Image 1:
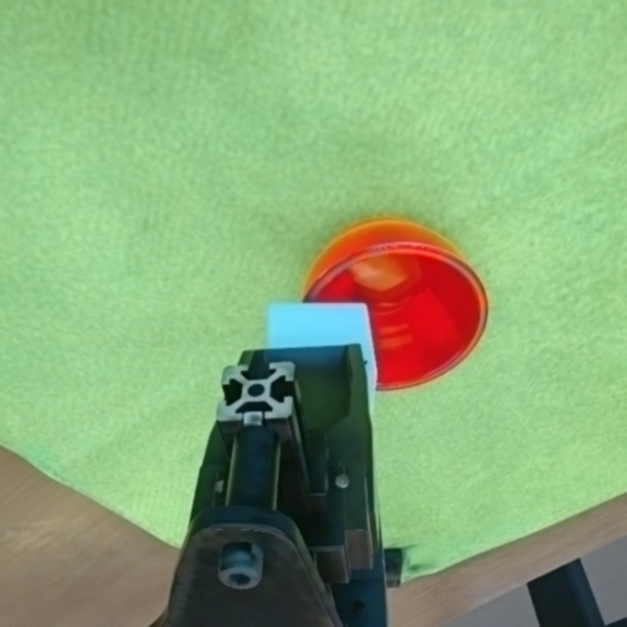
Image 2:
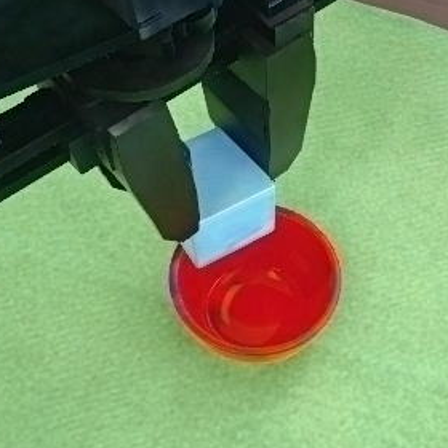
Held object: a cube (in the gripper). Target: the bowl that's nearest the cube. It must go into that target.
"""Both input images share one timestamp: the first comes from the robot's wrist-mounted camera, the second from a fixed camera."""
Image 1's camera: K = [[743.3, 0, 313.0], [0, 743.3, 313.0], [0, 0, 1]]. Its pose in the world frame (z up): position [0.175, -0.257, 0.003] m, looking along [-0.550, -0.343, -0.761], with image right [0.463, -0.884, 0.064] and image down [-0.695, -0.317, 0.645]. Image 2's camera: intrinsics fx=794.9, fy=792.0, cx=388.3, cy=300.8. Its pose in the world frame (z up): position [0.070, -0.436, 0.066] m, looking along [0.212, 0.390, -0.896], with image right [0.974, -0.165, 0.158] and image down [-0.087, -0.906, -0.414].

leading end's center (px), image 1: (314, 339)
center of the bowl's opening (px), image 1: (392, 325)
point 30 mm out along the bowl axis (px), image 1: (413, 416)
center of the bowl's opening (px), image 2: (256, 275)
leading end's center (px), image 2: (215, 219)
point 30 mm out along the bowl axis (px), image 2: (257, 220)
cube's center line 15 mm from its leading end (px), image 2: (212, 189)
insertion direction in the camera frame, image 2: [-0.16, 0.41, 0.90]
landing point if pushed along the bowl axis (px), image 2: (216, 224)
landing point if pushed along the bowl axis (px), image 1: (314, 330)
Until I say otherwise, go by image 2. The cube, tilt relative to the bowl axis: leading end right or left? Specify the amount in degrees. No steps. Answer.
1° right
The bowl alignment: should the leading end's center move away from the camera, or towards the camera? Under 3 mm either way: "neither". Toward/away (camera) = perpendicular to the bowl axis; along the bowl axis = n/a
towards
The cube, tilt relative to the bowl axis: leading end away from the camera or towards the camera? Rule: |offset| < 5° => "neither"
neither
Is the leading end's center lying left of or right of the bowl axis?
left
